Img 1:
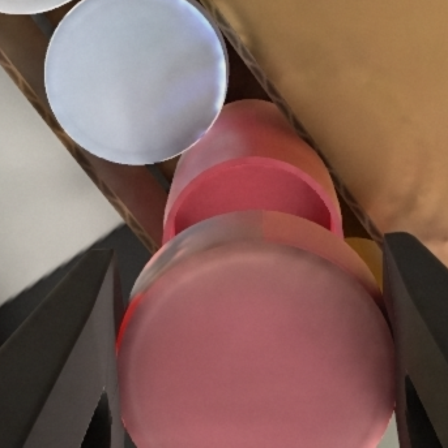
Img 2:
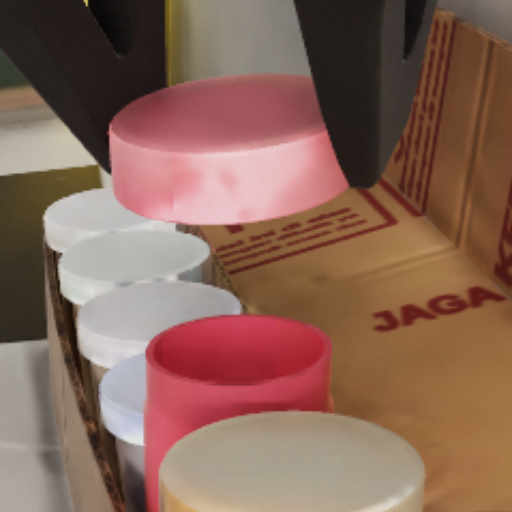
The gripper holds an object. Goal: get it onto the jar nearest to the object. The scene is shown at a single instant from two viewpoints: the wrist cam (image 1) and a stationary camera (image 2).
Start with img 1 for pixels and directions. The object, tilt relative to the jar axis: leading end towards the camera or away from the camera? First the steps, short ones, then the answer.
Leading end at (256, 337)
10 mm back along its center line: (256, 384)
If it were straight, that would be at (257, 378)
The difference has a component of 5.6 px away from the camera
At about 9.39 px/mm, that's 5.6 / 9.39 = 0.6 mm
Its rear end leans asin(0.6 / 10) = 3° that way, so its leading end points towards the camera
So: towards

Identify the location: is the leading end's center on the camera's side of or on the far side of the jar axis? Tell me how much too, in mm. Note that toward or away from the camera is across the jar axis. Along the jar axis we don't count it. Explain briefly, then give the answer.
Img 1: leading end at (256, 337), jar at (253, 246)
Img 2: leading end at (233, 180), jar at (237, 348)
Let g be the gap along the axis, d the offset away from img 1's camera, and s the offset to the right in img 1
s ≈ 0.0 mm
In img 1 it looks 10.0 mm out along the axis: 0.33 g + 0.95 d = 10.0
In img 2 it looks 21.1 mm out along the axis: 0.92 g - 0.36 d - 0.15 s = 21.1
Solving: g = 23.8 mm, d = 2.3 mm
So: far side, 2.3 mm

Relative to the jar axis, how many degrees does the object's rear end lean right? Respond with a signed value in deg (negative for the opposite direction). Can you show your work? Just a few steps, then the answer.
Leading end at (256, 337)
10 mm back along its center line: (256, 384)
If it were straight, that would be at (257, 378)
The difference has a component of 0.6 px left
At about 9.62 px/mm, that's 0.6 / 9.62 = 0.1 mm
Its rear end leans asin(0.1 / 10) = 1° that way, so its leading end points right
So: -1
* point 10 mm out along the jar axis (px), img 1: (254, 272)
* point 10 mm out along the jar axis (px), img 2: (238, 278)
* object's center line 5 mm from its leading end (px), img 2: (232, 141)
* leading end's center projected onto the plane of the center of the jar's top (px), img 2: (231, 354)
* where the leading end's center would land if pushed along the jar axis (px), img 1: (253, 262)
